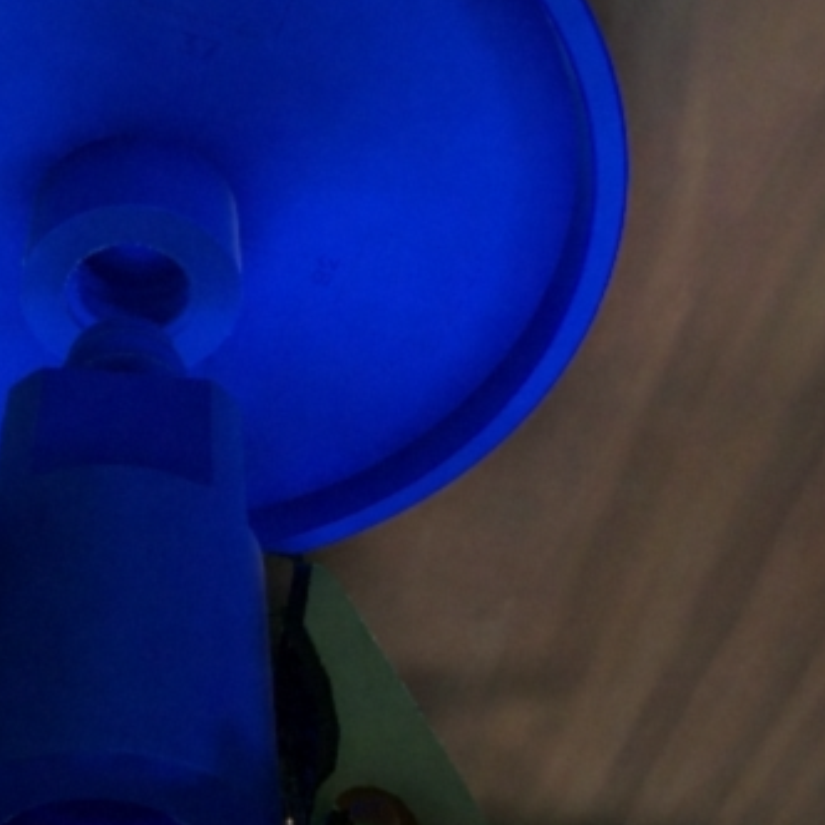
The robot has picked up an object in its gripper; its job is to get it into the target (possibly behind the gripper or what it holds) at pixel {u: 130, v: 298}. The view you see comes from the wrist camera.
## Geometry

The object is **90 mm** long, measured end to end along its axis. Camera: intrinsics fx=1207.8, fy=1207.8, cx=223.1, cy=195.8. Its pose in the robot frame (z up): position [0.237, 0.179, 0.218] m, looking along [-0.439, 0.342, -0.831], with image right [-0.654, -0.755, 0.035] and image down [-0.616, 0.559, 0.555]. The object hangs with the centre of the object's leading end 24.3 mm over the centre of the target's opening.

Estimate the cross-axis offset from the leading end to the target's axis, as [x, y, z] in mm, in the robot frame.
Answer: [-5.7, 5.1, 0.0]
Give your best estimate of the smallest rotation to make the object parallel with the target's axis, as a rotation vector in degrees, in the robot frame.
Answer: [-1, -2, 0]
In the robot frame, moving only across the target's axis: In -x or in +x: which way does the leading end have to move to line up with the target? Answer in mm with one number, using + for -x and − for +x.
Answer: 6
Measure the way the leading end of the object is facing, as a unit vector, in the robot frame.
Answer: [-0.03, 0.02, -1.00]
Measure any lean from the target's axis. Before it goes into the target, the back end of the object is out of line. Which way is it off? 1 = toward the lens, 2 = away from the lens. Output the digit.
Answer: 1
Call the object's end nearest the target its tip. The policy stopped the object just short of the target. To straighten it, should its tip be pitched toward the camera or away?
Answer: Its tip should be pitched toward the camera.
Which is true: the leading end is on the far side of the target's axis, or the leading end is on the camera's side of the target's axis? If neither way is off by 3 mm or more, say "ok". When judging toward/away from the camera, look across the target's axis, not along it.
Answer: camera's side
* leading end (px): (125, 350)
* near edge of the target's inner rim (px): (133, 244)
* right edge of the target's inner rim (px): (197, 300)
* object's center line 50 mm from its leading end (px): (111, 578)
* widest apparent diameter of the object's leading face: 101 px
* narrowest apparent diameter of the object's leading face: 78 px
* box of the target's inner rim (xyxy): [64, 244, 197, 348]
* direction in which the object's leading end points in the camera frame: [-0.03, -0.53, 0.85]
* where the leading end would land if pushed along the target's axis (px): (129, 266)
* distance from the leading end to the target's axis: 8 mm
